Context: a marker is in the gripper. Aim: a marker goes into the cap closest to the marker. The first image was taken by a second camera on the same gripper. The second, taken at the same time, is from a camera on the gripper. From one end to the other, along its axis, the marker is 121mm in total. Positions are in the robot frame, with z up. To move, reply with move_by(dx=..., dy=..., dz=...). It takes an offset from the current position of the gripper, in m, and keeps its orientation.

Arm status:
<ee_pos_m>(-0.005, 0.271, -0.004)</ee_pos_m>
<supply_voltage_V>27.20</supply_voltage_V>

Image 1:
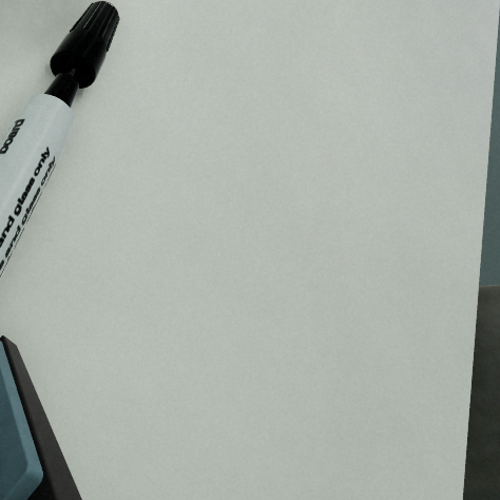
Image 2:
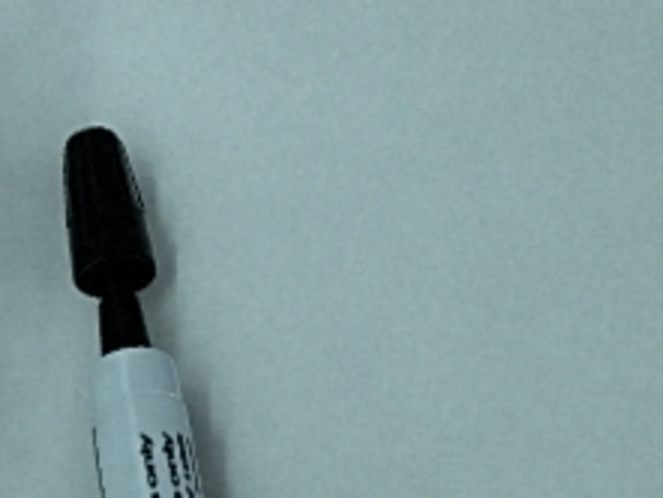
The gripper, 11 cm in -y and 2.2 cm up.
move_by(dx=0.000, dy=-0.110, dz=0.022)
